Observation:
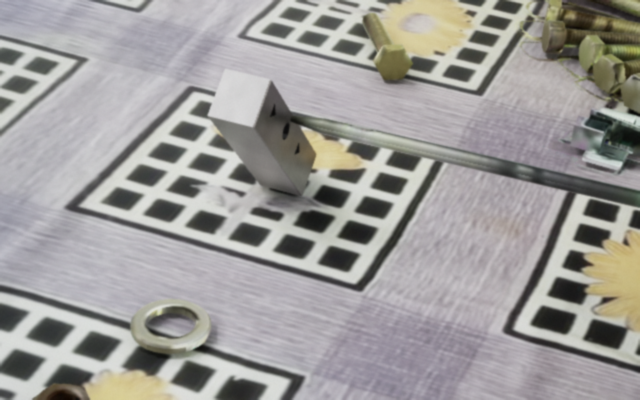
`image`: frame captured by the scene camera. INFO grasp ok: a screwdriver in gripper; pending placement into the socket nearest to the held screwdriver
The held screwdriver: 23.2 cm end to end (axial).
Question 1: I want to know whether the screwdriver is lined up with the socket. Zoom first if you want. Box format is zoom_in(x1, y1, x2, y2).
zoom_in(280, 70, 380, 170)
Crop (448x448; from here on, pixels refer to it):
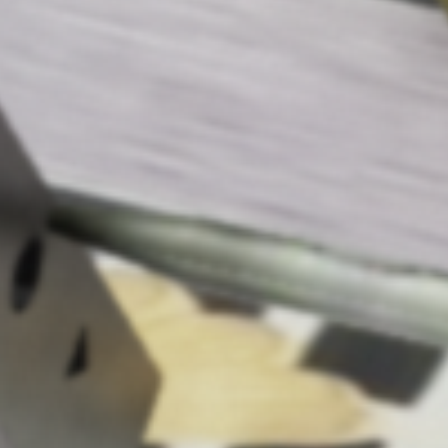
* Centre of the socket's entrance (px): (26, 274)
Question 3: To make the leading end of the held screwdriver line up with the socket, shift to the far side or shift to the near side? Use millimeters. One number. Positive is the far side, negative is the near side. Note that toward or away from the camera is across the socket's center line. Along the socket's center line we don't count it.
-1.2
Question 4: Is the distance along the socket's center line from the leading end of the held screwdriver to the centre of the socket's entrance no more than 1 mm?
Yes
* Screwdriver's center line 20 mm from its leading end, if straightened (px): (258, 269)
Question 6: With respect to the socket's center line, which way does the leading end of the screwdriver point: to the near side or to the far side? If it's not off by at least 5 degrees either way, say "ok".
Far side
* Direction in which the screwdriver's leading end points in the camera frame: [-0.89, -0.23, 0.40]
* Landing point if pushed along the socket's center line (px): (45, 216)
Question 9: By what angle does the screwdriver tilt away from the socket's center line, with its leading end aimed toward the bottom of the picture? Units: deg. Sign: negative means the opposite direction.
0
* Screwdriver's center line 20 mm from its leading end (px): (250, 265)
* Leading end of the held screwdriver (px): (52, 218)
